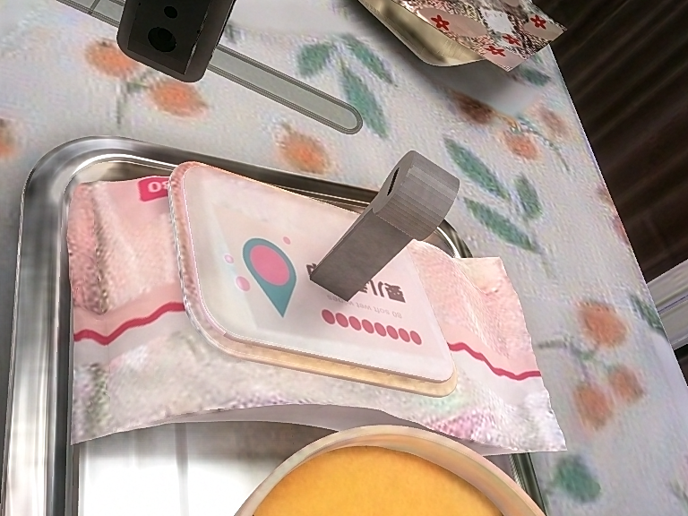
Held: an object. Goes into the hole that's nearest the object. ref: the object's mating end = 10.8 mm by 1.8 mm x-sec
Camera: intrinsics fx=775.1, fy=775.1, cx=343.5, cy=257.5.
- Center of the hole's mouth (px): [393, 181]
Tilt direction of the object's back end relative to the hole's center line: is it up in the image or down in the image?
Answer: Down
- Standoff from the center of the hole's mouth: 15.8 mm
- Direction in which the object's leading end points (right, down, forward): [0.90, 0.37, 0.21]
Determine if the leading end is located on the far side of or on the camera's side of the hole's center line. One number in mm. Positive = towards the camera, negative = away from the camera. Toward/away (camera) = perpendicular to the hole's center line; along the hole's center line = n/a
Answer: +2.7
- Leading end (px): [362, 125]
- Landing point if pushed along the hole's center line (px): [410, 157]
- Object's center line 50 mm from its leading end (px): [183, 45]
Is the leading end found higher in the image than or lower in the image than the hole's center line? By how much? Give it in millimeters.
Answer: Higher, 8.1 mm
